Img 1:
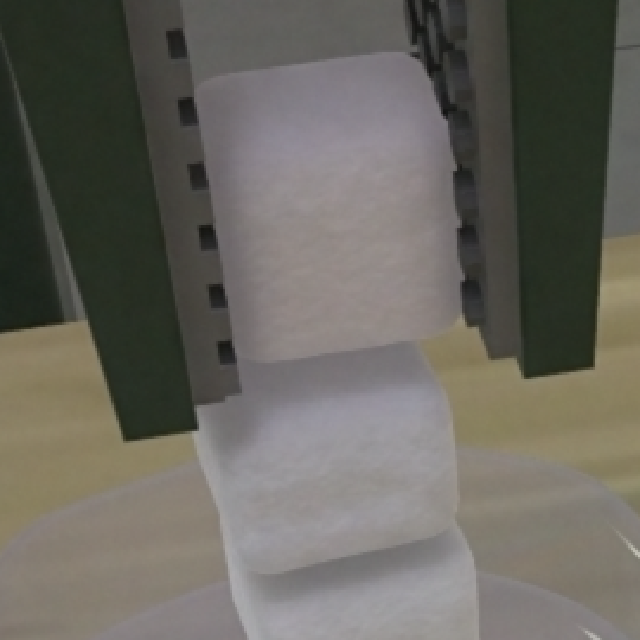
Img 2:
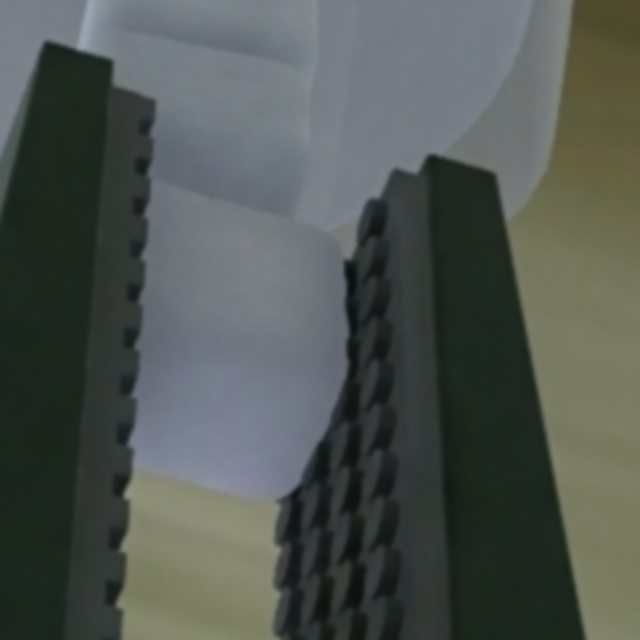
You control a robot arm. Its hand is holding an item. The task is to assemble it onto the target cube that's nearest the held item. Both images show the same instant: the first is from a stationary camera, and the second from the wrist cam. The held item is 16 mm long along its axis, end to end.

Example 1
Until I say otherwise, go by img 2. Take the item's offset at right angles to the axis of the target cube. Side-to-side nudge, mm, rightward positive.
-2.4 mm
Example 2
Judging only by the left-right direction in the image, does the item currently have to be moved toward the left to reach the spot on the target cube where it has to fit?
Yes
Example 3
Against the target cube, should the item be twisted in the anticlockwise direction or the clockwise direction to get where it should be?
anticlockwise
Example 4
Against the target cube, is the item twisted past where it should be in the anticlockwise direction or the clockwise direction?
clockwise
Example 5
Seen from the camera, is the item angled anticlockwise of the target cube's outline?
No
